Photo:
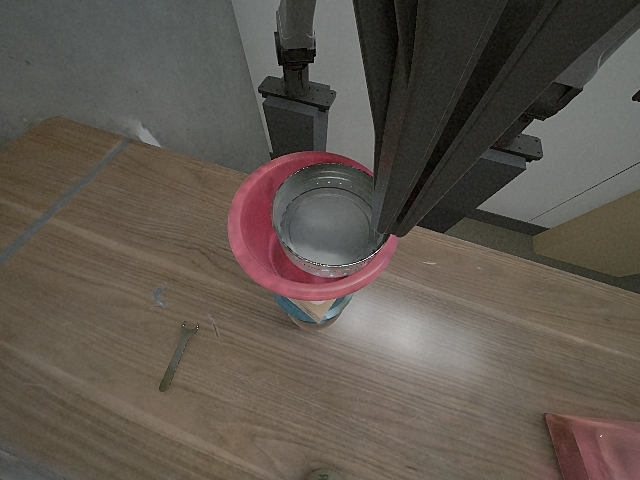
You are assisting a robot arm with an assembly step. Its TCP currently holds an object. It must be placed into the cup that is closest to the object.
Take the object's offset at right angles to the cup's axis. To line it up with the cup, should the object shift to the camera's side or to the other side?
the other side
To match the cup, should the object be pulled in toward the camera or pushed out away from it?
Pushed out
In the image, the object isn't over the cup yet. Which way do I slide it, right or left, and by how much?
Left, 6.3 mm
